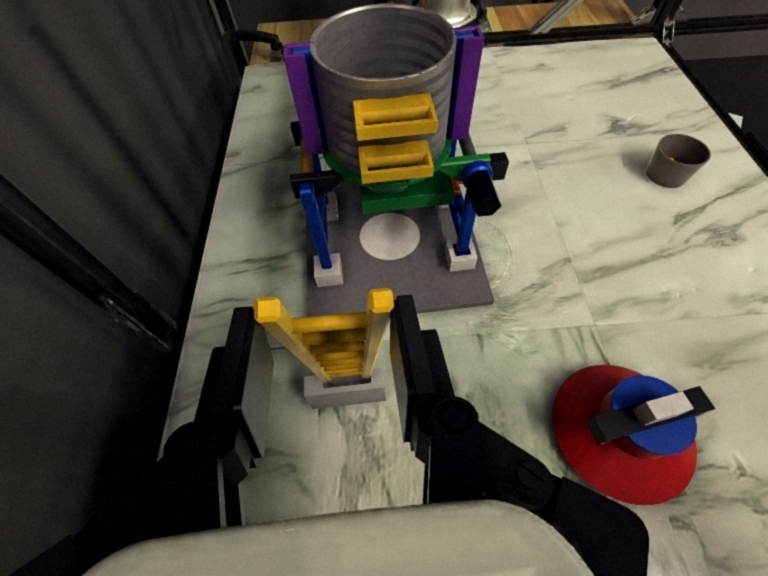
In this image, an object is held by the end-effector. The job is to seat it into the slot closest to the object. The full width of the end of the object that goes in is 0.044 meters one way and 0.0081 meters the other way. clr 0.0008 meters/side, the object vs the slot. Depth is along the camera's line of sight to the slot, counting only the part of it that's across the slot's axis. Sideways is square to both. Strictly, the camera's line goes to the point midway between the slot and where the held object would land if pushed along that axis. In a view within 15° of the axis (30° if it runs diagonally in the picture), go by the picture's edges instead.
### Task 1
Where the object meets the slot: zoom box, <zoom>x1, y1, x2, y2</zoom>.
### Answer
<zoom>260, 230, 440, 410</zoom>
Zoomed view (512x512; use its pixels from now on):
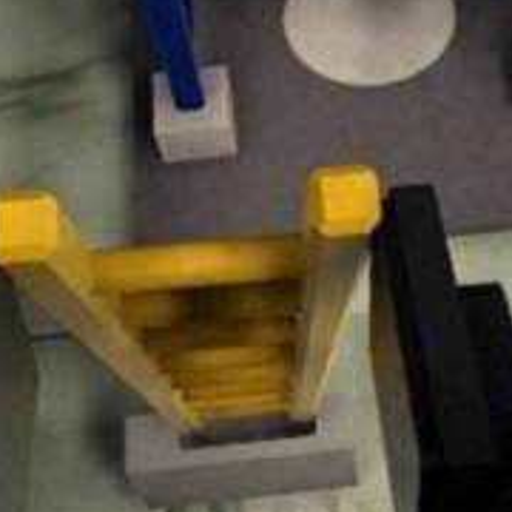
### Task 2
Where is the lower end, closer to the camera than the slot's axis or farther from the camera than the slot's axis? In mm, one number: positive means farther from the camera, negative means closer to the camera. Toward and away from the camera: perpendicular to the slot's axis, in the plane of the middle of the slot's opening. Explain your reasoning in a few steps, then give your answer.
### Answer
Lower end at (245,414), slot at (247,428)
Gap along the axis ≈ 4.5 mm
Pushed straight in, it lands at (247,419)
Its miss has a component of 8.5 px farther from the camera
Scale that way ≈ 2.88 px/mm
Offset = 8.5 / 2.88 = 3.0 mm
So: 3.0
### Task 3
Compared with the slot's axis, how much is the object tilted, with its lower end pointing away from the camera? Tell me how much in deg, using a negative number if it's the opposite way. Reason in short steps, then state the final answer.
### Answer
Lower end at (245,414)
50 mm back along its center line: (241,399)
If it were straight, that would be at (225,355)
The difference has a component of 43.7 px closer to the camera
At about 3.23 px/mm, that's 43.7 / 3.23 = 13.5 mm
Its back end leans asin(13.5 / 50) = 16° that way, so its lower end points farther from the camera
So: 16
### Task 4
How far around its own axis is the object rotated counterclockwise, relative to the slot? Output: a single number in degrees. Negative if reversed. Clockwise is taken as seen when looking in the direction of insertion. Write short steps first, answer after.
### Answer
Across its lower end, its midline runs from (178,421) to (312,408)
Matched to the slot, that would run from (178,421) to (312,408)
So it's rolled about 0°
So: 0
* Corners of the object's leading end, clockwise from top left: (177,408), (311,395), (313,420), (179,433)
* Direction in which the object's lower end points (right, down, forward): [-0.06, 0.30, 0.95]
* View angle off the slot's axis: 20 degrees
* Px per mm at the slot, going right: 3.1
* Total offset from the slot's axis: 3.1 mm
